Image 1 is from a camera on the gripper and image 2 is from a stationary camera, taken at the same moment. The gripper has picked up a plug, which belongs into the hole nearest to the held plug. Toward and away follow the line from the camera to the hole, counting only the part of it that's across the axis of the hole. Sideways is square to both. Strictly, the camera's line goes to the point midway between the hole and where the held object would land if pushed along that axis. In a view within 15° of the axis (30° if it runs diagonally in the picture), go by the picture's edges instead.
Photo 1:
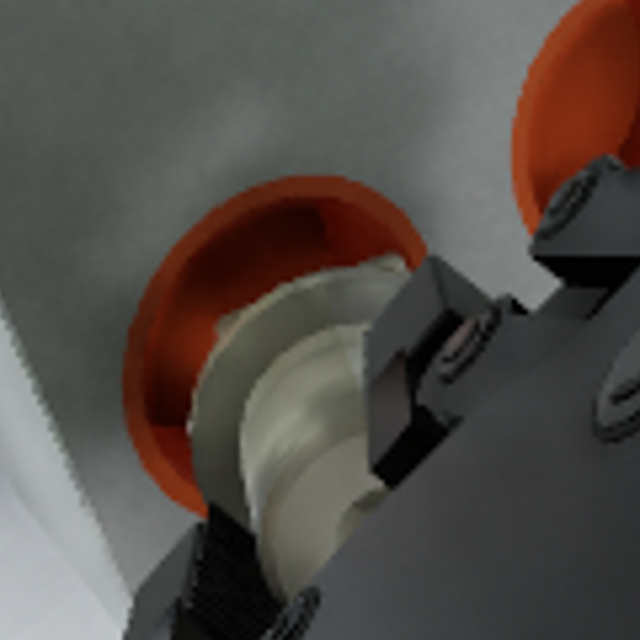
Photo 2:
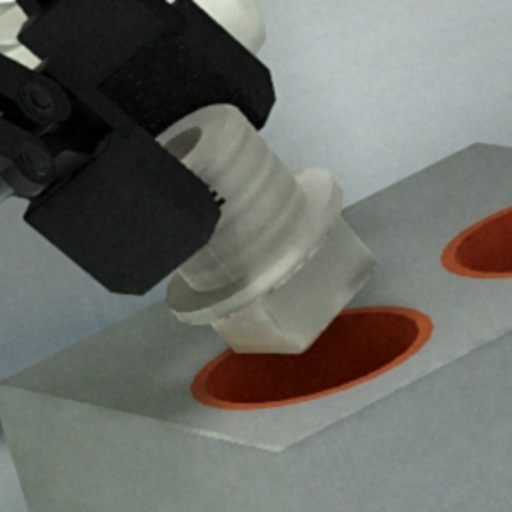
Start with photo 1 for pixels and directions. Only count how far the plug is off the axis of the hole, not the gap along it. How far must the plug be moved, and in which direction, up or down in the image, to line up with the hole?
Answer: 1 mm down

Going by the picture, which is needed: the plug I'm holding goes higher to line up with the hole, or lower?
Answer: lower

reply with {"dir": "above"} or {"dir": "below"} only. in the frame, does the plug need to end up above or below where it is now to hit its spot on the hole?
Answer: {"dir": "below"}

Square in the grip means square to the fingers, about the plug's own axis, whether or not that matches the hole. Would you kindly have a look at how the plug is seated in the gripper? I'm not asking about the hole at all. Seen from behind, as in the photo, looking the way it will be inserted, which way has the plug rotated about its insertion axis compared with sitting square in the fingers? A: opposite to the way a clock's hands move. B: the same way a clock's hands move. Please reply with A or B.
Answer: B

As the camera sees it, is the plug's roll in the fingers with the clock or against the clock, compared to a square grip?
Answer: with the clock

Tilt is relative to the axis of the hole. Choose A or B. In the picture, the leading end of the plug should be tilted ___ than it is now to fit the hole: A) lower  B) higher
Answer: A

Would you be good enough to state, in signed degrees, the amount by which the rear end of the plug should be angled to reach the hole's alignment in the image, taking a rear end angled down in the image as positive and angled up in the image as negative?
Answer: -14.9°

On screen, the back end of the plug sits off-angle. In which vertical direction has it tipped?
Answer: Down

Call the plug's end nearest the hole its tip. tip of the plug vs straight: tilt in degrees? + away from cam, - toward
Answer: +17.4°

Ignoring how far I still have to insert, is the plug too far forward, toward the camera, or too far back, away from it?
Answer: It's too far back.
